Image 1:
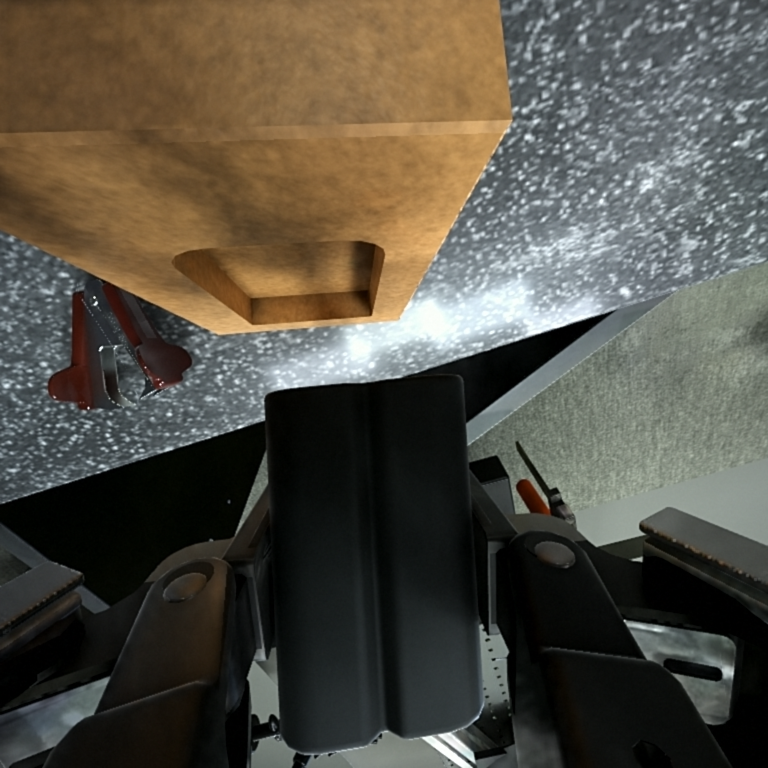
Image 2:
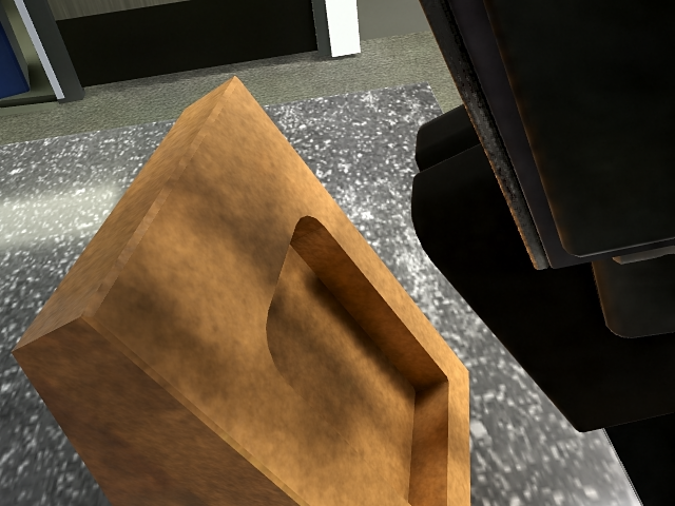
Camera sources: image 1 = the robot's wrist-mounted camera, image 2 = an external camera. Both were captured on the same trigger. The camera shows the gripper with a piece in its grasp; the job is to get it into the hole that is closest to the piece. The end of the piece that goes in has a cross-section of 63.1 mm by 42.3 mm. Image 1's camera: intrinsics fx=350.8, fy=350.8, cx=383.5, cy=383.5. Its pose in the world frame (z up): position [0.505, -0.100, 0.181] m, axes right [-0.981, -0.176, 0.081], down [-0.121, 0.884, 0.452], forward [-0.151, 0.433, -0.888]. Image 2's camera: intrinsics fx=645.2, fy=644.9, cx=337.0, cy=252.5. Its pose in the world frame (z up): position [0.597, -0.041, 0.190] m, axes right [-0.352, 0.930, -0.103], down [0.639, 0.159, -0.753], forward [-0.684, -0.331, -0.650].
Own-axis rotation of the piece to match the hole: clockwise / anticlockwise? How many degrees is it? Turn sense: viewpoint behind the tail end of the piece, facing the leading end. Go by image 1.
clockwise, 1°

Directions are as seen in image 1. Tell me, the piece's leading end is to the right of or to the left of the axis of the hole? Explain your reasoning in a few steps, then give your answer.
Leading end at (363, 392), hole at (299, 295)
Gap along the axis ≈ 28.7 mm
Pushed straight in, it lands at (354, 291)
Its miss has a component of 54.4 px to the right
Scale that way ≈ 3.6 px/mm
Offset = 54.4 / 3.6 = 15.1 mm
So: right

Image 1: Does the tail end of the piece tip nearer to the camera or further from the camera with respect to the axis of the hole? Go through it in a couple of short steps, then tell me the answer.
If it were straight, the piece would be seen about 89° from end-on
It's seen about 85° from end-on
Its tail end leans 89 - 85 = 4° nearer to the camera, so its leading end points further from the camera
So: nearer

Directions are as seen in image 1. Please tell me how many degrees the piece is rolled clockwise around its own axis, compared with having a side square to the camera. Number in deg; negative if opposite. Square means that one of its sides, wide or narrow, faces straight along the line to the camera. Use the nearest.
1

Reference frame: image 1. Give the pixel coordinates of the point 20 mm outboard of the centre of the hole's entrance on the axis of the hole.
(306, 366)

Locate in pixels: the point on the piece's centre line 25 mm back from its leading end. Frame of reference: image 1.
(372, 483)

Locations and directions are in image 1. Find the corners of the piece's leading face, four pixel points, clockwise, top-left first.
(252, 389), (472, 369), (419, 394), (305, 404)

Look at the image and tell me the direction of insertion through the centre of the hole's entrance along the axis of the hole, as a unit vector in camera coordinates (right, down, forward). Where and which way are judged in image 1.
[-0.10, -0.99, 0.04]

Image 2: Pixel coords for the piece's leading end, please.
(494, 273)

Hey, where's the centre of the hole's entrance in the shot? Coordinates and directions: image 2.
(374, 368)

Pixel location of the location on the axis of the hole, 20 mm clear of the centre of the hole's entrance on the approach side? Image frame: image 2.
(458, 339)

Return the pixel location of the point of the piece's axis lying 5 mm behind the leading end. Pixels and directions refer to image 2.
(516, 263)

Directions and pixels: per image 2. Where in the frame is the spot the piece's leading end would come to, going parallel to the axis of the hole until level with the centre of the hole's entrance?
(379, 317)

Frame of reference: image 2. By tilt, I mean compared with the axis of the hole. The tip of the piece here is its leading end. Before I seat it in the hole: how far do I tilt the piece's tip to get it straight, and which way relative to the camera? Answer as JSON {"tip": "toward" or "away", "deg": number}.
{"tip": "toward", "deg": 2}

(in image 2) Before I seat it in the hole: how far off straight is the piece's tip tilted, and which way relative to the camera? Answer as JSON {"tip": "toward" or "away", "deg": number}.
{"tip": "away", "deg": 2}
